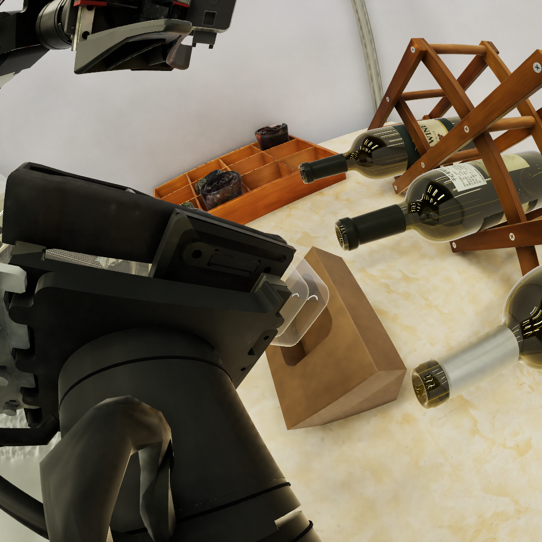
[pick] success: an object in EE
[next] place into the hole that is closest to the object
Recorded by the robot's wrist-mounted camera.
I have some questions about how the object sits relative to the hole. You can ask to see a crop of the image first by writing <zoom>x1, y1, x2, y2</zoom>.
<zoom>160, 200, 420, 460</zoom>
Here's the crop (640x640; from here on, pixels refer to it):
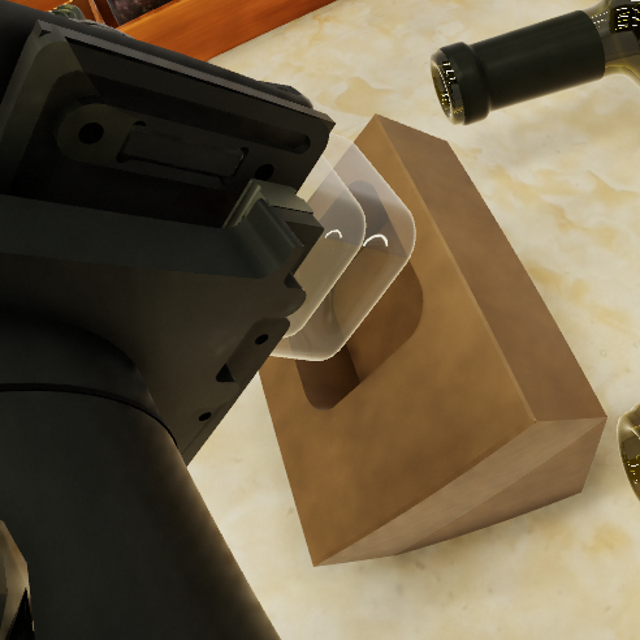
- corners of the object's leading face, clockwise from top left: (347, 134), (430, 236), (327, 370), (267, 258)
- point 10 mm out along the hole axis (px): (314, 290)

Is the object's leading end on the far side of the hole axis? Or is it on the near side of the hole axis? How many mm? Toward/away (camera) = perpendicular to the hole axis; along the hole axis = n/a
1.6 mm to the near side

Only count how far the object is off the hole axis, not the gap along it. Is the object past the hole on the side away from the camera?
No
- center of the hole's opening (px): (339, 295)

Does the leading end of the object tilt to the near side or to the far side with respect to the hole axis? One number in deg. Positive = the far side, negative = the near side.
3

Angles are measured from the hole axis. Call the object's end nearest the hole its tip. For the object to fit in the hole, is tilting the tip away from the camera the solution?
No

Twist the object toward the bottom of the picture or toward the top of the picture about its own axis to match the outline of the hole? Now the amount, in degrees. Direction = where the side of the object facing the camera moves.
10° down

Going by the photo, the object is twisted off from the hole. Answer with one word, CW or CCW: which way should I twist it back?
CW

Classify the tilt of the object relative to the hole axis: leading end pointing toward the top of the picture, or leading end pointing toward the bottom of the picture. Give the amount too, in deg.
1° down
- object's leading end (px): (338, 248)
